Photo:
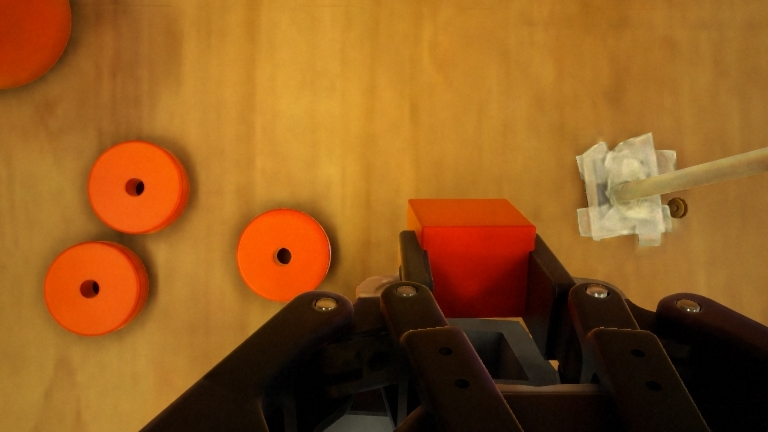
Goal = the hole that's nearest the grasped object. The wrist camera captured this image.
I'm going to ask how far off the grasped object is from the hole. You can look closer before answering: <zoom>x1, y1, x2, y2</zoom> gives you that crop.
<zoom>330, 140, 590, 400</zoom>
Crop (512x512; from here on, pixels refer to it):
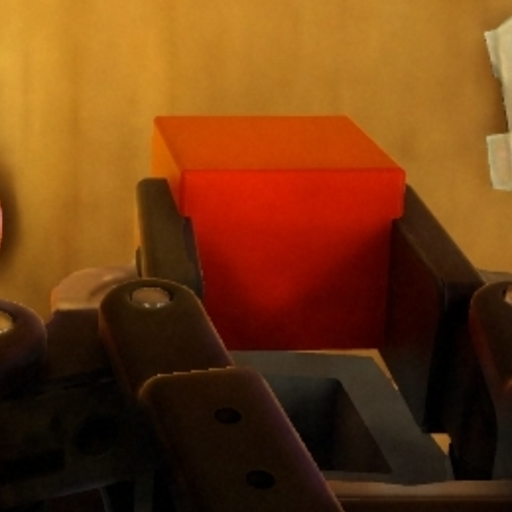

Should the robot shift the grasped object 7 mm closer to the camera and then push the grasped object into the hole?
No. Tilt the grasped object's back end 2.6° right and 6.4° farther from the camera, pivoting on its leading end. Then make that move, and push it straight in.

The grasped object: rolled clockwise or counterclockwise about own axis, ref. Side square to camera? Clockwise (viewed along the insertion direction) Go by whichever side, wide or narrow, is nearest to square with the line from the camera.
Counterclockwise
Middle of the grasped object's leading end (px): [262, 306]
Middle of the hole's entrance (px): [253, 414]
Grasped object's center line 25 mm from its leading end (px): [270, 158]
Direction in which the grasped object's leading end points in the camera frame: [-0.01, 0.96, 0.27]
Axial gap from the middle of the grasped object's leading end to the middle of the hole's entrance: 15 mm
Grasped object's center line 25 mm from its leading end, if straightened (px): [278, 155]
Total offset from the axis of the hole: 7 mm
